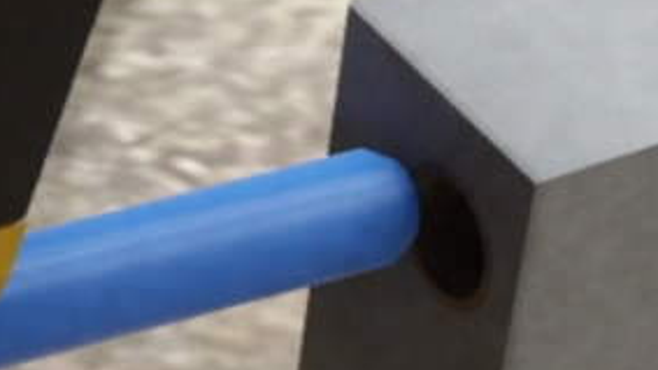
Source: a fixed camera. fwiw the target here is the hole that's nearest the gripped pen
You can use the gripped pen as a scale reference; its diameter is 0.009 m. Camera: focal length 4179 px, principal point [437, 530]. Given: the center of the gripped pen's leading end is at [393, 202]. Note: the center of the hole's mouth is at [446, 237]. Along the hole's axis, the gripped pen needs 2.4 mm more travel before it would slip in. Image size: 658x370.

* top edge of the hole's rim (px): [425, 174]
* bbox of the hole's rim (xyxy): [409, 173, 484, 301]
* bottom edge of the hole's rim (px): [466, 300]
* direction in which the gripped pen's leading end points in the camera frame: [0.82, -0.26, 0.52]
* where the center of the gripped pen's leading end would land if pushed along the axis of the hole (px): [418, 193]

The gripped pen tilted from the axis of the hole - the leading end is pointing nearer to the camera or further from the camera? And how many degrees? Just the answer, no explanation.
1° further

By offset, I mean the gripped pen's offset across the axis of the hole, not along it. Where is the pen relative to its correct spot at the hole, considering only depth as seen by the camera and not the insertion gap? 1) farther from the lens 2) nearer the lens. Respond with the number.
1

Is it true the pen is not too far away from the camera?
No
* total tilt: 3°
